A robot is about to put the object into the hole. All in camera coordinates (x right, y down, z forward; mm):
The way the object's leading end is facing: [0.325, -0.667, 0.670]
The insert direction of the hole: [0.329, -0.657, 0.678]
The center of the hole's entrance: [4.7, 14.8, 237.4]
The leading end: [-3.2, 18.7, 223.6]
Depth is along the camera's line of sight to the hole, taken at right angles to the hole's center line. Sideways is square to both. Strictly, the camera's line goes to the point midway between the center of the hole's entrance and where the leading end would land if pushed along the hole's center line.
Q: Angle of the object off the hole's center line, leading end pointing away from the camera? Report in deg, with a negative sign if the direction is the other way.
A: -0.6
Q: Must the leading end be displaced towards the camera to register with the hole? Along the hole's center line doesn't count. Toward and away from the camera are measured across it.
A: no
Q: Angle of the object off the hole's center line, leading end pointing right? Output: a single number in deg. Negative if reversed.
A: -0.4
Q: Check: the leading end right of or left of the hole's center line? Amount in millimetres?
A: left, 5.0 mm
